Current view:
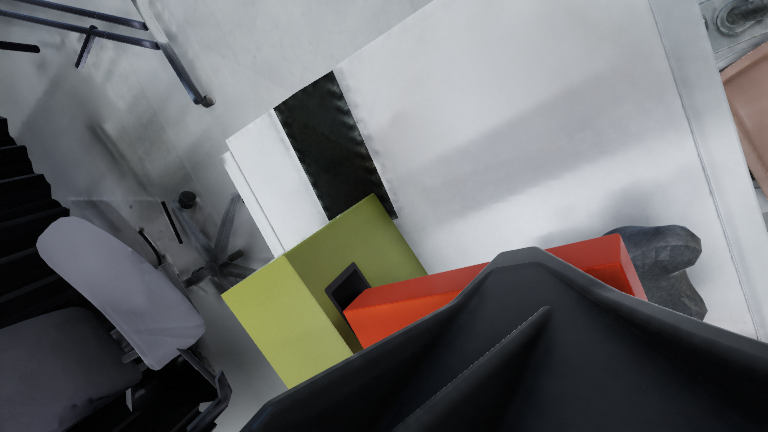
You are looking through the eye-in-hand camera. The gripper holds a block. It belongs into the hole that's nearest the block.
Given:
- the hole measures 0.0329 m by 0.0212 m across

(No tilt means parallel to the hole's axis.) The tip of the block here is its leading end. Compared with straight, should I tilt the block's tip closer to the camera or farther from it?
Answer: Closer to the camera.
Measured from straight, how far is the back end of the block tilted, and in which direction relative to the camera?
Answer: 4°, toward the camera
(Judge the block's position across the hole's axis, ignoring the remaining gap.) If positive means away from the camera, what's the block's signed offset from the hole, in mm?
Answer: -9.9 mm
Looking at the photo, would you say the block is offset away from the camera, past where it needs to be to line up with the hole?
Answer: No
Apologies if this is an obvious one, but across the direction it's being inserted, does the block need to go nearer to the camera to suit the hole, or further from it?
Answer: further
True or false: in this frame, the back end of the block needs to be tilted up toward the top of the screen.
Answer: True
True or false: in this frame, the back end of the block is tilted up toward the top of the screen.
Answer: False
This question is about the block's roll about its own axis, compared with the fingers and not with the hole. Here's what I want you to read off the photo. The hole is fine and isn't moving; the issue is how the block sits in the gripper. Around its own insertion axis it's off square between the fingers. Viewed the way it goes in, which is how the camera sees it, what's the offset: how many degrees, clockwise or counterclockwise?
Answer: 6 degrees clockwise
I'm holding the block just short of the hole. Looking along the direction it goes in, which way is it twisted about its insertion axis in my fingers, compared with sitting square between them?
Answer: Clockwise
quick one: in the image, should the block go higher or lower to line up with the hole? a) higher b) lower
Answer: a
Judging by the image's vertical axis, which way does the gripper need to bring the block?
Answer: Up
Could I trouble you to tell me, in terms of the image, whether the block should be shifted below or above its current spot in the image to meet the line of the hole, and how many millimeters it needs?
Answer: Above, 7.6 mm
